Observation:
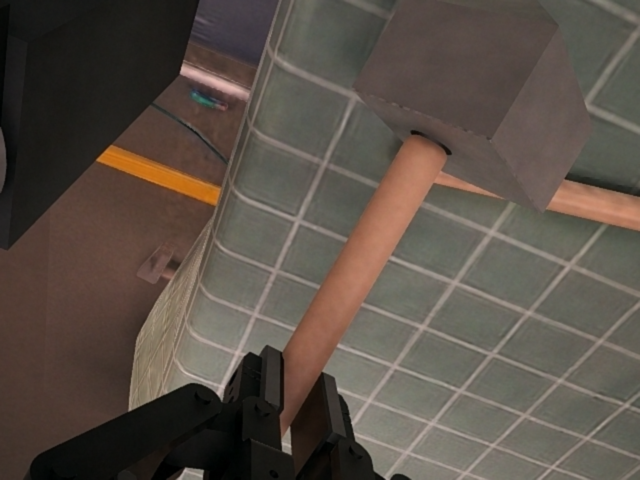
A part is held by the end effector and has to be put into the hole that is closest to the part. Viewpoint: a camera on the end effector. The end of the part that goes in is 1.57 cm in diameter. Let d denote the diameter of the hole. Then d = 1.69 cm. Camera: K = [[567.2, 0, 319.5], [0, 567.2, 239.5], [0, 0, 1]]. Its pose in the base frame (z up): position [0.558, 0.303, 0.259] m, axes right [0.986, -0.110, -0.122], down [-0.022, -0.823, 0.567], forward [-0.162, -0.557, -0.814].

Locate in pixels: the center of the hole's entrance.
(430,142)

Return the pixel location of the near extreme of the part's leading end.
(431,139)

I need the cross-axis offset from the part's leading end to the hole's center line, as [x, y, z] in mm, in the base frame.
[-0.4, -4.2, -5.8]

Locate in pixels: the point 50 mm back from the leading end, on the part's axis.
(357,267)

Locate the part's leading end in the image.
(430,142)

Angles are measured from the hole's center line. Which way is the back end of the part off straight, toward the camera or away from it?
Away from the camera, by 5°.

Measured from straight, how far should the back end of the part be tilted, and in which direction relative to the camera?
5°, toward the camera

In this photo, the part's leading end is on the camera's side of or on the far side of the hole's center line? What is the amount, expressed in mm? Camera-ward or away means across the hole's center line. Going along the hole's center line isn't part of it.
Camera's side, 7.2 mm

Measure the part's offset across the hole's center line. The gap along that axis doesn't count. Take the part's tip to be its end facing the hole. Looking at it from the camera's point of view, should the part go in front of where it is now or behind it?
behind

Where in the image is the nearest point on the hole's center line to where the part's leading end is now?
(428,146)

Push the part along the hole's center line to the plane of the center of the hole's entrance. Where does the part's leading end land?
(432,138)

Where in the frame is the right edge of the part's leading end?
(448,152)

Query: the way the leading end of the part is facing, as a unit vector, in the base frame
[0.52, 0.72, -0.46]
